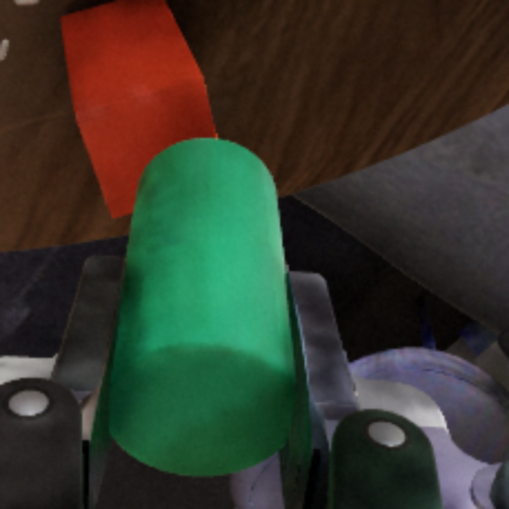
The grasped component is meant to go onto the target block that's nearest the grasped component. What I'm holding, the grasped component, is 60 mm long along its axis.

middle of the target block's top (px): (155, 151)
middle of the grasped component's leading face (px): (206, 198)
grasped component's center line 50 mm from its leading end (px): (202, 364)
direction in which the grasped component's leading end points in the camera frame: [0.00, -0.60, 0.80]
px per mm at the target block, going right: 4.5
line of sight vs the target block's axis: 29 degrees
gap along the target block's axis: 19 mm
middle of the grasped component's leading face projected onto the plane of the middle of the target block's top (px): (190, 155)
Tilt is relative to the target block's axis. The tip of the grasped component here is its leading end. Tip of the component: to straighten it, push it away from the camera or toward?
Toward
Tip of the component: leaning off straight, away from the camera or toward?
Away
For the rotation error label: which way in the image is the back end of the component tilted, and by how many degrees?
Left, 11°
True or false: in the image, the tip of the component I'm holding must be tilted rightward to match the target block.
False
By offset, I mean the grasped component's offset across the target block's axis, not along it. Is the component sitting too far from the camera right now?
Yes
